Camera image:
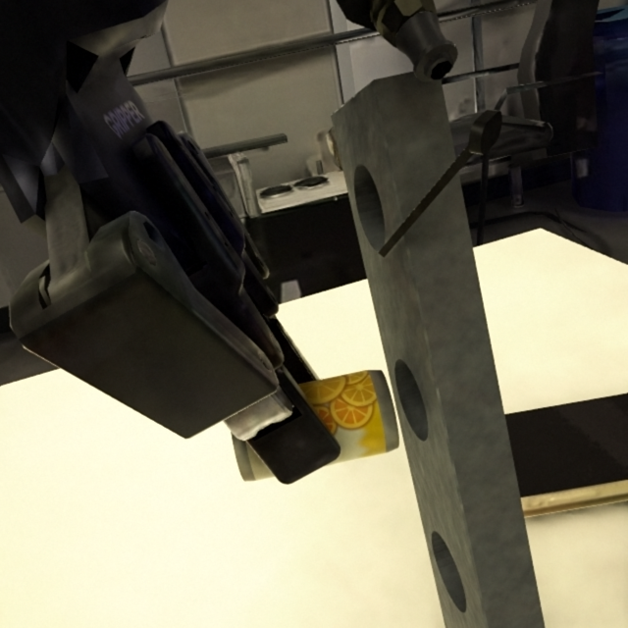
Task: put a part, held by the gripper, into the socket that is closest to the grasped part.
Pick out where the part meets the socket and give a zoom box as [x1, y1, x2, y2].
[140, 240, 470, 570]
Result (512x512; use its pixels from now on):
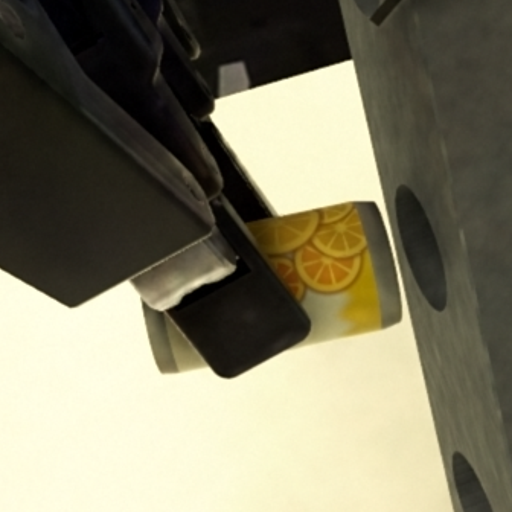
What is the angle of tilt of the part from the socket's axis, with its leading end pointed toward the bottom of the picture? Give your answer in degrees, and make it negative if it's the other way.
5
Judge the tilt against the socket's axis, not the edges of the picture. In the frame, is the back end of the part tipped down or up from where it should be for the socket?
up
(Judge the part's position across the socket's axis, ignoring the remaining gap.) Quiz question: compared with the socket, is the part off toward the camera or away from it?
Toward it
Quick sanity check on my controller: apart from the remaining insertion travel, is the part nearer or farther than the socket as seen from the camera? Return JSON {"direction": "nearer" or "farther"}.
{"direction": "nearer"}
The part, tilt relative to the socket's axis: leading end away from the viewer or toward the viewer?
toward
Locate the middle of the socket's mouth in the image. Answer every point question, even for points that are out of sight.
(419, 247)
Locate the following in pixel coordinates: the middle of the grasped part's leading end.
(387, 260)
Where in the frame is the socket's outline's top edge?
(399, 184)
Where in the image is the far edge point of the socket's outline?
(404, 252)
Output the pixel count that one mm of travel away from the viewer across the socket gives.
1.2
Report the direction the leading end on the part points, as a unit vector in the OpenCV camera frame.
[0.98, -0.20, 0.03]
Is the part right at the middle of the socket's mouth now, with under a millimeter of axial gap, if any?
no
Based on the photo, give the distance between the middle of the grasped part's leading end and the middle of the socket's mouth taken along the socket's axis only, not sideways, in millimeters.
9.5 mm
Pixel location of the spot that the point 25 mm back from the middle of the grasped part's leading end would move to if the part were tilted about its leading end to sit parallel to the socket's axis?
(274, 294)
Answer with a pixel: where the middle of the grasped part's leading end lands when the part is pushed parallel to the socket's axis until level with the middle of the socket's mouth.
(428, 248)
